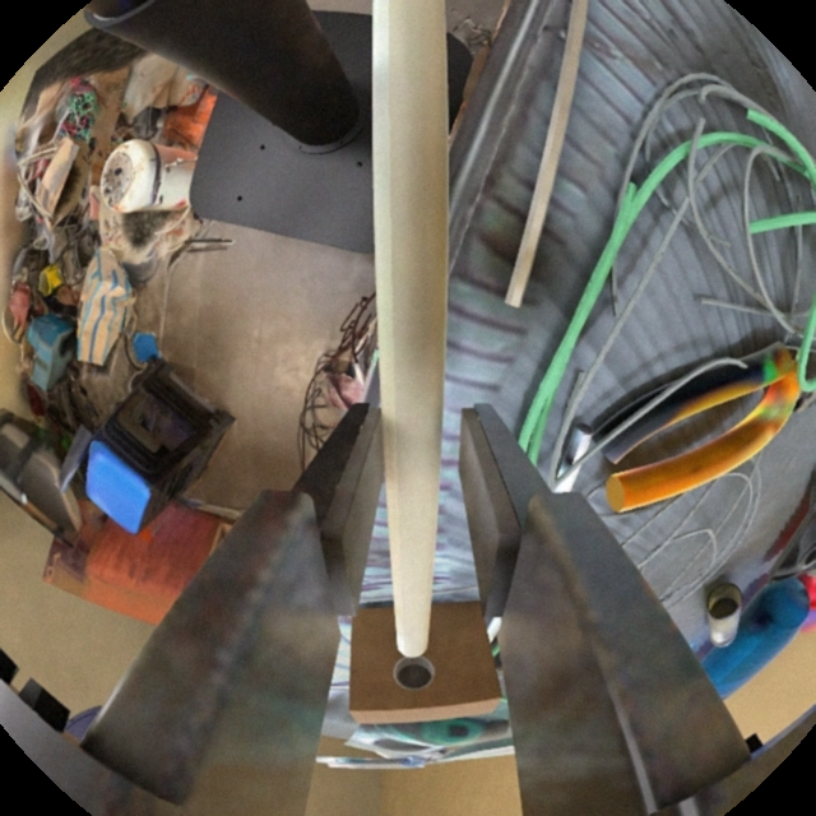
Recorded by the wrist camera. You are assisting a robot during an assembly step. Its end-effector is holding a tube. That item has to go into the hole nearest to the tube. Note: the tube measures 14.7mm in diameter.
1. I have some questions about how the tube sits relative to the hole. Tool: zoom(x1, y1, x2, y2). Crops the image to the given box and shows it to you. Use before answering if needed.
zoom(310, 570, 460, 720)
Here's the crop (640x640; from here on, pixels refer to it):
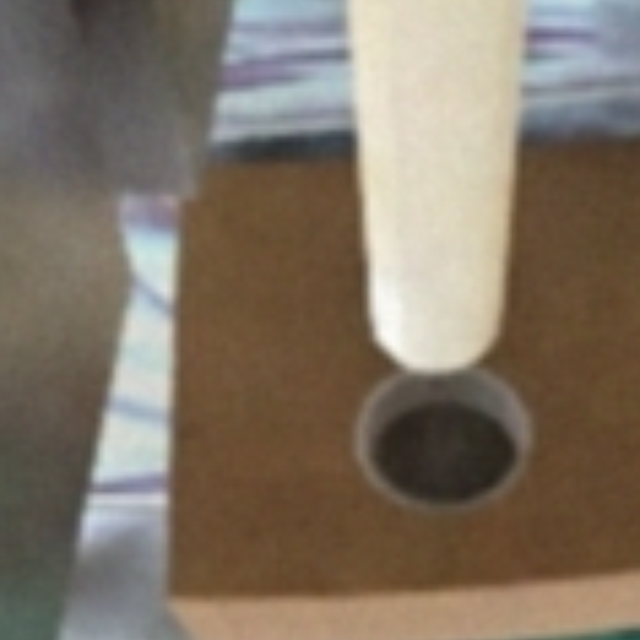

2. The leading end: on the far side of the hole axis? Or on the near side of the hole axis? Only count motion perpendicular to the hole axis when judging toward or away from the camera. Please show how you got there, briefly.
Leading end at (436, 319), hole at (443, 436)
Gap along the axis ≈ 26.6 mm
Pushed straight in, it lands at (439, 397)
Its miss has a component of 38.3 px to the far side
Scale that way ≈ 6.59 px/mm
Offset = 38.3 / 6.59 = 5.8 mm
So: far side

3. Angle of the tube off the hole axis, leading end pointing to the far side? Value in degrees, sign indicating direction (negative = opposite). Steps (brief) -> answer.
If it were straight, the tube would be seen about 25° from end-on
It's seen about 23° from end-on
Its back end leans 25 - 23 = 2° to the near side, so its leading end points to the far side
So: +2

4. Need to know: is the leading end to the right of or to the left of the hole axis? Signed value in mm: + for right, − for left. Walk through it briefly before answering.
Leading end at (436, 319), hole at (443, 436)
Gap along the axis ≈ 26.6 mm
Pushed straight in, it lands at (439, 397)
Its miss has a component of 2.0 px left
Scale that way ≈ 7.73 px/mm
Offset = 2.0 / 7.73 = 0.3 mm
So: -0.3

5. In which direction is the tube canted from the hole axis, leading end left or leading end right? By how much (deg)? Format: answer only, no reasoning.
left, 1 degree

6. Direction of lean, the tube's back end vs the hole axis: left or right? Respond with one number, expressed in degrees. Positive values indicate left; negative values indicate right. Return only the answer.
-1

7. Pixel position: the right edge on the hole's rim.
(524, 432)

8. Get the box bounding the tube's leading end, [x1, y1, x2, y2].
[373, 265, 500, 374]

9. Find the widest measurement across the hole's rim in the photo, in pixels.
160 px

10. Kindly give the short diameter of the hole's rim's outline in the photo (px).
135 px

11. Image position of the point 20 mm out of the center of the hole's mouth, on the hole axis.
(441, 381)

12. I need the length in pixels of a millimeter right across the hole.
7.8

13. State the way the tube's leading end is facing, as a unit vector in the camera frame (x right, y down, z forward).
[0.01, 0.88, 0.48]

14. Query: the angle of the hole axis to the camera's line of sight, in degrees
20 degrees

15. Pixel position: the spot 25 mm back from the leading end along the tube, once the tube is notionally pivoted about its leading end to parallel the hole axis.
(432, 225)
